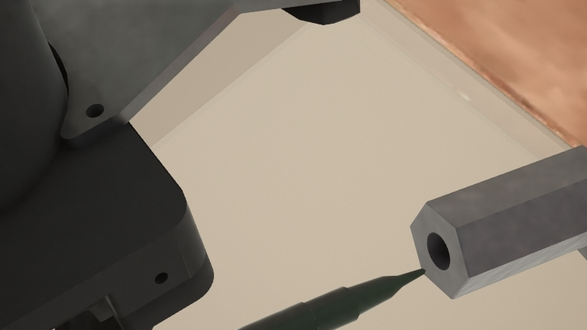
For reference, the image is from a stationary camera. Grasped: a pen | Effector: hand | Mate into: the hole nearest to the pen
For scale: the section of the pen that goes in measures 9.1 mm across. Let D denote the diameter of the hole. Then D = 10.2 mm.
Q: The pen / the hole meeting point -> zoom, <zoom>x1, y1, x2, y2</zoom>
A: <zoom>280, 100, 510, 330</zoom>
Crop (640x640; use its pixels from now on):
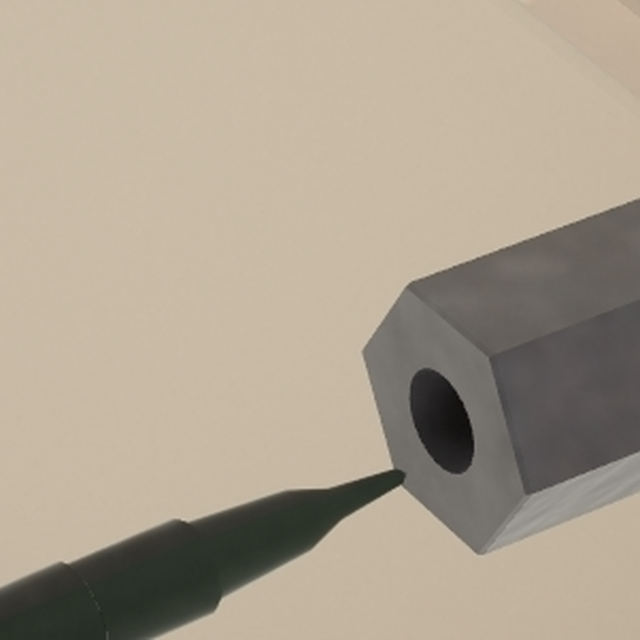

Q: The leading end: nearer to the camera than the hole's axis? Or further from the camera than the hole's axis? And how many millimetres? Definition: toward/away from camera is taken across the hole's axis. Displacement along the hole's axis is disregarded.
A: 2.5 mm nearer

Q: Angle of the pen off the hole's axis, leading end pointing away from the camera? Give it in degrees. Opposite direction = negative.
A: -3

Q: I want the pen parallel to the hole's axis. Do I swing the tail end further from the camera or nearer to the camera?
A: Nearer

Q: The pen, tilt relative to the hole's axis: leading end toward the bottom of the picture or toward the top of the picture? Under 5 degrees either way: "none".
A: none

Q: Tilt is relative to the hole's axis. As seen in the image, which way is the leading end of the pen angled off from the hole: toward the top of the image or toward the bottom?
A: top
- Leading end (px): (407, 472)
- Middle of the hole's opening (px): (441, 421)
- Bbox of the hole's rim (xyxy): [409, 368, 474, 474]
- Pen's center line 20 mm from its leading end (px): (219, 554)
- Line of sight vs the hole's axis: 61 degrees
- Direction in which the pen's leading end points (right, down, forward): [0.87, -0.34, 0.37]
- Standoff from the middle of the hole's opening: 6.6 mm
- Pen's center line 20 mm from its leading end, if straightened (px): (221, 544)
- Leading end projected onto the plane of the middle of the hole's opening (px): (467, 449)
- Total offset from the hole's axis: 4.1 mm
